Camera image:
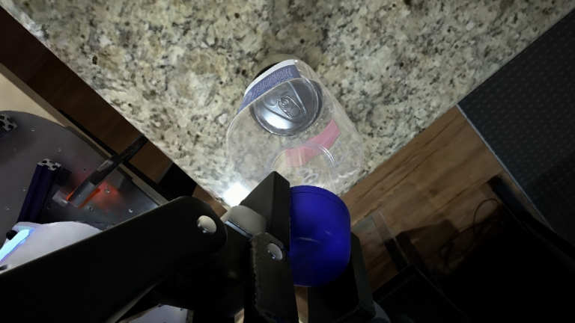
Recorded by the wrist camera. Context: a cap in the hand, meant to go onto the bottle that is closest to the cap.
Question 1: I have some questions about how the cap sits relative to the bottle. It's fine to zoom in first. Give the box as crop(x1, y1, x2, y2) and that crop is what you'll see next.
crop(210, 70, 400, 260)
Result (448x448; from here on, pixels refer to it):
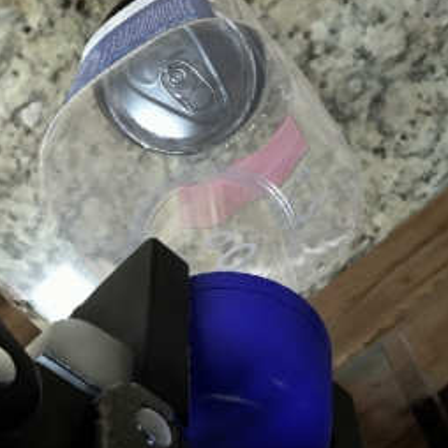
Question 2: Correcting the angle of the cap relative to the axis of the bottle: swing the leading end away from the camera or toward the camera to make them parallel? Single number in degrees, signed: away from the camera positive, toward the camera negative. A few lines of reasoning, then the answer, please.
Leading end at [230, 350]
10 mm back along its center line: [225, 397]
If it were straight, that would be at [236, 384]
The difference has a component of 12.2 px away from the camera
At about 6.08 px/mm, that's 12.2 / 6.08 = 2.0 mm
Its tail end leans asin(2.0 / 10) = 12° that way, so its leading end points toward the camera
Final answer: +12
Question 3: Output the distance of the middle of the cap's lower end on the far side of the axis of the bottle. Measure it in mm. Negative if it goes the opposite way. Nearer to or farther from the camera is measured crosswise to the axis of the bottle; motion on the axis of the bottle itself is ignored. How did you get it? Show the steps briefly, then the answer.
Leading end at [230, 350], bottle at [221, 293]
Gap along the axis ≈ 11.9 mm
Pushed straight on, it lands at [224, 315]
Its miss has a component of 22.0 px away from the camera
Scale that way ≈ 5.47 px/mm
Offset = 22.0 / 5.47 = 4.0 mm
Final answer: +4.0
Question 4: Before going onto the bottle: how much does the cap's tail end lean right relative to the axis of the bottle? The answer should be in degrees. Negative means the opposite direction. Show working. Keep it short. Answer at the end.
Leading end at [230, 350]
10 mm back along its center line: [225, 397]
If it were straight, that would be at [236, 384]
The difference has a component of 12.6 px left
At about 6.99 px/mm, that's 12.6 / 6.99 = 1.8 mm
Its tail end leans asin(1.8 / 10) = 10° that way, so its leading end points right
Final answer: -10
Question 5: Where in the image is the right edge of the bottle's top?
[297, 280]
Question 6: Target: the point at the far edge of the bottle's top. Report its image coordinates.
[233, 361]
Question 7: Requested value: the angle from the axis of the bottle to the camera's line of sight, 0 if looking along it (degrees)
25°
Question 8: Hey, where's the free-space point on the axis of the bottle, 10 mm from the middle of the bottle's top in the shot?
[226, 321]
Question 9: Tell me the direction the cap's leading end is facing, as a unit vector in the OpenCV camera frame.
[0.11, -0.54, 0.83]
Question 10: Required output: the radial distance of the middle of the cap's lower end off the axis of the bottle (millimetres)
4.0 mm
